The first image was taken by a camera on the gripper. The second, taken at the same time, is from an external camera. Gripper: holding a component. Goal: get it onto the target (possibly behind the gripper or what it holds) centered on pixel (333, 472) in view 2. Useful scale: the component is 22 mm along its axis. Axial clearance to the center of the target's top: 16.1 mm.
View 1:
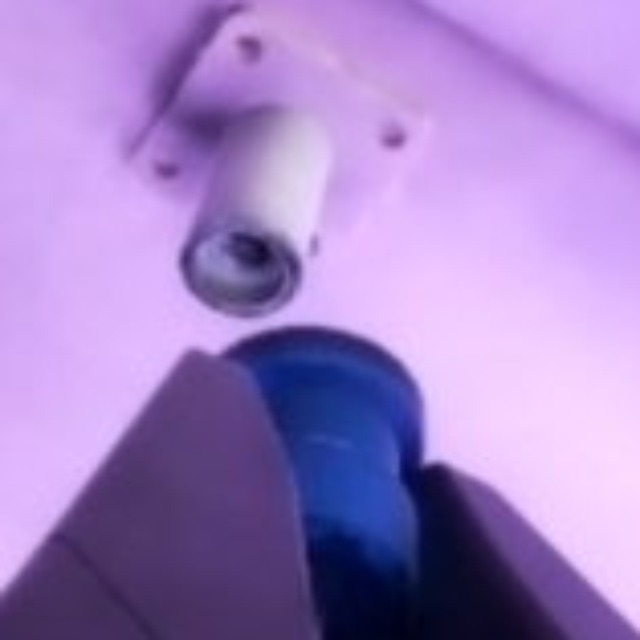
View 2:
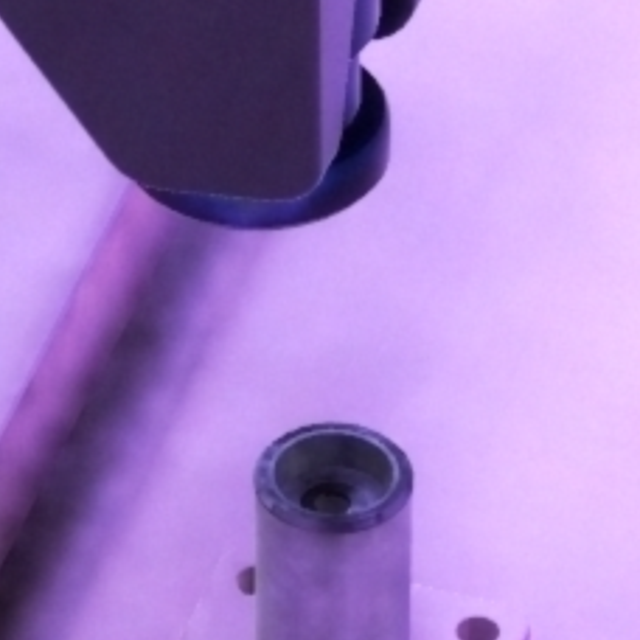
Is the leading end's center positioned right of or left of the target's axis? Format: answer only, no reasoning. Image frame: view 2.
Left
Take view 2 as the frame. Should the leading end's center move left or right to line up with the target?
Right
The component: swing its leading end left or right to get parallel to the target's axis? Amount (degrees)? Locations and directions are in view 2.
1° left
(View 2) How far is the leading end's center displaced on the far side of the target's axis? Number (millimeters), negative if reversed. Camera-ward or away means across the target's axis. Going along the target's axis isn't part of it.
6.4
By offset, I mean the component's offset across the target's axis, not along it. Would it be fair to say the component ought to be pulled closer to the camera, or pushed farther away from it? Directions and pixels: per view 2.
pulled
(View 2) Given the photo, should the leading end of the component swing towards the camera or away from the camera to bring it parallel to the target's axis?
Away
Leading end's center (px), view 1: (308, 412)
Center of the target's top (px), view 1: (239, 271)
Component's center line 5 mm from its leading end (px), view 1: (303, 473)
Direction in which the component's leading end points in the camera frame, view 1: [0.00, -0.51, 0.86]
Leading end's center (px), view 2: (258, 158)
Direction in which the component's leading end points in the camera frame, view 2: [0.03, 0.84, 0.55]
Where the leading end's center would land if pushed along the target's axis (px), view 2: (257, 390)
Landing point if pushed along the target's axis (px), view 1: (344, 249)
